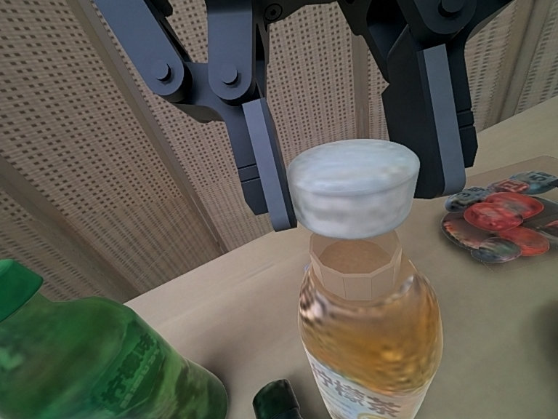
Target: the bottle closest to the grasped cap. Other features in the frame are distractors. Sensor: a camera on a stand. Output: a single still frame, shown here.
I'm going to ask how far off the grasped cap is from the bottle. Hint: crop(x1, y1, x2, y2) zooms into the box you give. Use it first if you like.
crop(260, 110, 470, 320)
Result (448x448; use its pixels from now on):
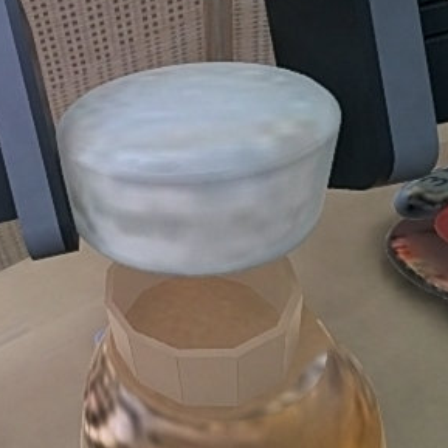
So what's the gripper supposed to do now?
Tilt the grasped cap's top 5° left, pivoting on its bottom. Shift the grasped cap 3.6 mm towards the camera. Then guide it straight on.
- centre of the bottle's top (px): (194,279)
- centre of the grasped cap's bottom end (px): (184,198)
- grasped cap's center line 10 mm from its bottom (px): (184,145)
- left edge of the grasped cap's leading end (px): (71,203)
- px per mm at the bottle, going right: 5.9
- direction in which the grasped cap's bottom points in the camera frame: [0.19, 0.81, 0.55]
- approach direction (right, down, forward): [0.27, 0.80, 0.53]
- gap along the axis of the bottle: 15.3 mm
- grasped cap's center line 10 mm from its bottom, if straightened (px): (178,146)
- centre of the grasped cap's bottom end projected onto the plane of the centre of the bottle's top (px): (192,265)
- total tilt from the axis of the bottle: 5°
